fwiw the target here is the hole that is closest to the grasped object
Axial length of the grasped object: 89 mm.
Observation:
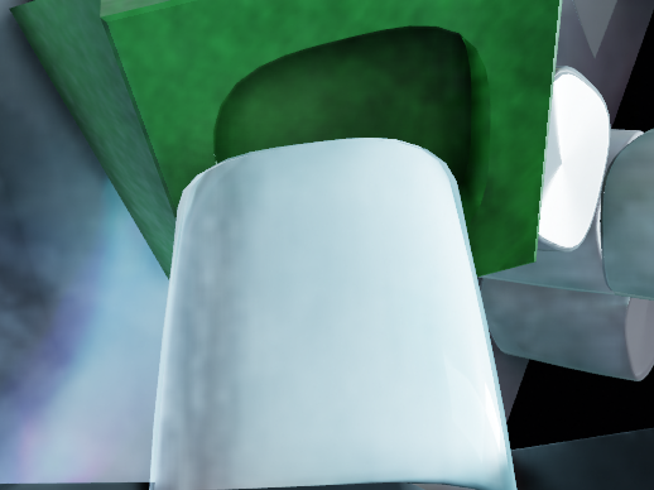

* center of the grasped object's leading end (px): [324, 242]
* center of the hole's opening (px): [359, 170]
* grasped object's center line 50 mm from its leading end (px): [331, 395]
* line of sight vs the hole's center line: 36°
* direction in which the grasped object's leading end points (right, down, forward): [-0.03, -0.79, 0.62]
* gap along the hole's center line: 10 mm
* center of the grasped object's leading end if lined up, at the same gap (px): [368, 189]
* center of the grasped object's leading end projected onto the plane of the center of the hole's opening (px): [316, 222]

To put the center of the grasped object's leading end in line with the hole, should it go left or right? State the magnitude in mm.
right, 17 mm

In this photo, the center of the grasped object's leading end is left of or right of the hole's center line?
left

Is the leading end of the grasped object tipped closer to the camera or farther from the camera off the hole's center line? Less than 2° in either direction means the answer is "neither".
closer

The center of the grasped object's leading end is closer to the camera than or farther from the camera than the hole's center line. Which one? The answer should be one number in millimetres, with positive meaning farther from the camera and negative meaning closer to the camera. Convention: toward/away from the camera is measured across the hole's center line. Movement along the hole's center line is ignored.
+11

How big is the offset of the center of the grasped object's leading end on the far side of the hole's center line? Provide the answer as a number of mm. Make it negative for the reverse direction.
+11

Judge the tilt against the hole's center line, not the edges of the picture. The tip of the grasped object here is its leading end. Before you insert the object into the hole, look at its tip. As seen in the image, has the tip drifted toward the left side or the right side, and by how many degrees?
The right side, 12 degrees

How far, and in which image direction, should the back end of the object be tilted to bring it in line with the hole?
12° to the right
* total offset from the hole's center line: 20 mm
